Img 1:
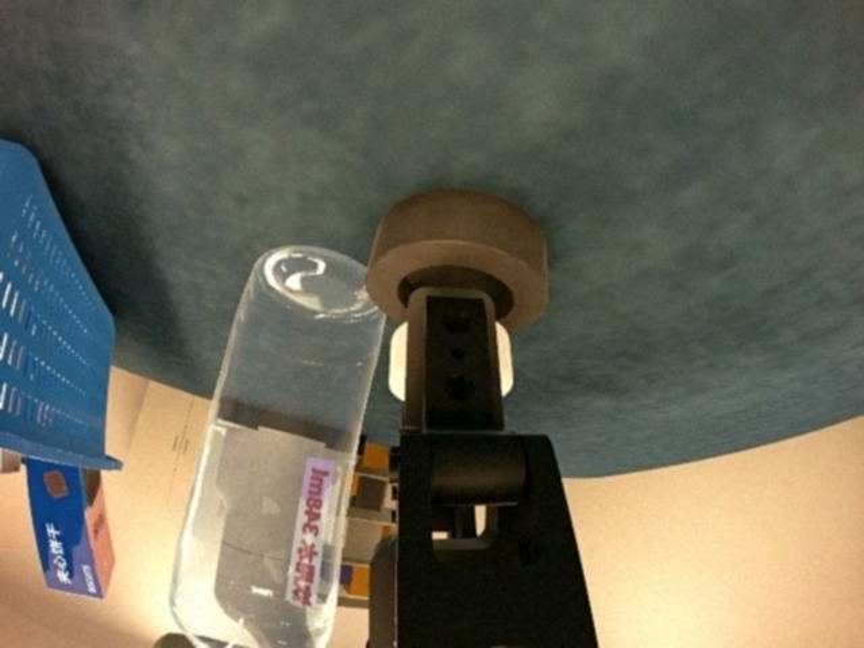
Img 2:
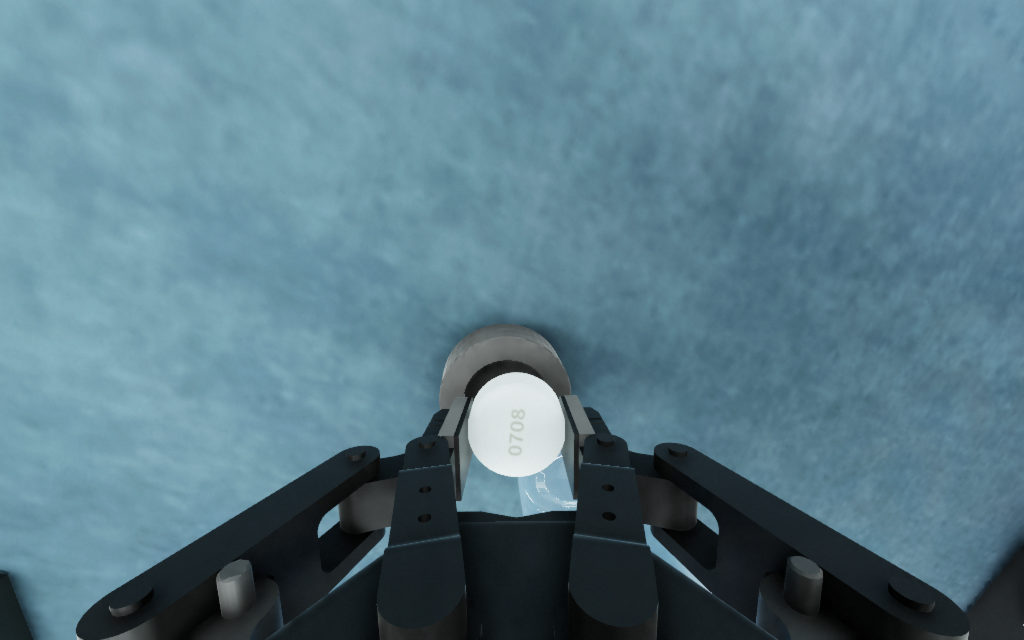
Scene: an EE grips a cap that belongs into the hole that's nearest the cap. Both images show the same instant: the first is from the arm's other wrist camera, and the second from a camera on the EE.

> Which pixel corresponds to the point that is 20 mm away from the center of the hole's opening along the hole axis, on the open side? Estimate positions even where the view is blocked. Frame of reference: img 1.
(448, 358)
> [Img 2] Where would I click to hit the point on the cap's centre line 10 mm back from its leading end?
(516, 424)
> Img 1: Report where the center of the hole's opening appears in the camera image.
(455, 299)
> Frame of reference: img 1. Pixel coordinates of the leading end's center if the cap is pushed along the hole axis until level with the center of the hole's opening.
(454, 304)
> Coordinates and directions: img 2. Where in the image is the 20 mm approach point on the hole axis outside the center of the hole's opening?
(510, 424)
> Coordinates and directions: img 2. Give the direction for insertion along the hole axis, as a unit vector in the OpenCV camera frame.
[-0.09, -0.27, 0.96]
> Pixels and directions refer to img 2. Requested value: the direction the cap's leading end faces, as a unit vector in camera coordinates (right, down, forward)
[0.00, -0.16, 0.99]
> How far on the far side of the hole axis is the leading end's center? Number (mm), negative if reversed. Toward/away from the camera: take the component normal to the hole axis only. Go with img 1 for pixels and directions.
3.1
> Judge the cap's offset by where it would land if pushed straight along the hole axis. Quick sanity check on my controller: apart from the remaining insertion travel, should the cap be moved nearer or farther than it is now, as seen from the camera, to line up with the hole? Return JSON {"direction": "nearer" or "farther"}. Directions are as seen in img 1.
{"direction": "nearer"}
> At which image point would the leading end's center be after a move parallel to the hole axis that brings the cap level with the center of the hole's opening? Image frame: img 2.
(513, 399)
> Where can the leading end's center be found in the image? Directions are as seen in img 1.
(450, 340)
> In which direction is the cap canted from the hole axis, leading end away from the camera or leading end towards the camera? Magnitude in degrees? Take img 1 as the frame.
5 deg away
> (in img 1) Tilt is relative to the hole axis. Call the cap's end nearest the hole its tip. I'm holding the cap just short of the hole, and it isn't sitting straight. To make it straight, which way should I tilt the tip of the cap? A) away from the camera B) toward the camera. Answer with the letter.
B
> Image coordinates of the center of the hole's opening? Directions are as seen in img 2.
(506, 399)
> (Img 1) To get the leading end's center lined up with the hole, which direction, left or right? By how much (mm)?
0.1 mm right
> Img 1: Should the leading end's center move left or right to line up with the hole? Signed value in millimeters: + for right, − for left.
0.1
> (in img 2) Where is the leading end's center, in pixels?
(516, 414)
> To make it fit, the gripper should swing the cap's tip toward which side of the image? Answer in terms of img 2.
Left
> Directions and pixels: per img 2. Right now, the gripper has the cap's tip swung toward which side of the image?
Right
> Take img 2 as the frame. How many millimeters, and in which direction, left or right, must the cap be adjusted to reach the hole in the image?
3.1 mm, left
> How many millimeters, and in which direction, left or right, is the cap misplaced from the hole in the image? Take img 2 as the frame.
3.1 mm, right
